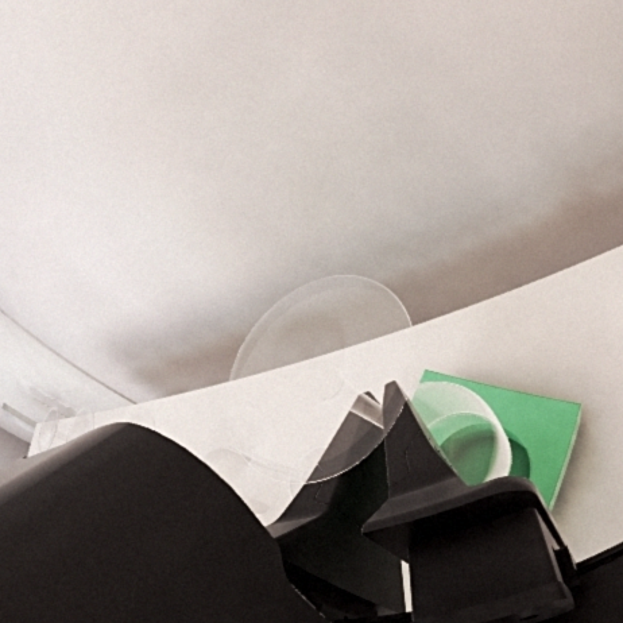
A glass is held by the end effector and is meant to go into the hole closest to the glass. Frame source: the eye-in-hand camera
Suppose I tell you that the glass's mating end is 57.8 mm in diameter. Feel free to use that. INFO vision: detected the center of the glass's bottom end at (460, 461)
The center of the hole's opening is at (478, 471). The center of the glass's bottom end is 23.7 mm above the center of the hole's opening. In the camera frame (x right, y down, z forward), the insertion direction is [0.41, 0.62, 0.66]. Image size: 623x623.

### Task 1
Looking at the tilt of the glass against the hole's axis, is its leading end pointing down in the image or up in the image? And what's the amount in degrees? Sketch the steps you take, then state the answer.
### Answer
Leading end at (460, 461)
50 mm back along its center line: (427, 443)
If it were straight, that would be at (428, 441)
The difference has a component of 1.4 px down in the image
At about 2.28 px/mm, that's 1.4 / 2.28 = 0.6 mm
Its rear end leans asin(0.6 / 50) = 1° that way, so its leading end points up in the image
Answer: Up, 1 degree
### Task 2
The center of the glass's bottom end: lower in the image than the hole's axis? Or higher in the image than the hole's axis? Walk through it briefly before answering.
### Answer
Leading end at (460, 461), hole at (478, 471)
Gap along the axis ≈ 23.7 mm
Pushed straight in, it lands at (470, 467)
Its miss has a component of 4.9 px up in the image
Scale that way ≈ 1.64 px/mm
Offset = 4.9 / 1.64 = 3.0 mm
Answer: Higher
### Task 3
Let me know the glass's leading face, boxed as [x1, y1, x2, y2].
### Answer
[412, 412, 512, 511]
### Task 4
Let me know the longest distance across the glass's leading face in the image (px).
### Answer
103 px
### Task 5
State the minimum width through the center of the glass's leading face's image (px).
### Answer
95 px
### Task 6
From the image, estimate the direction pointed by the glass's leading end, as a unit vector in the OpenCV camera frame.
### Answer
[0.43, 0.61, 0.67]
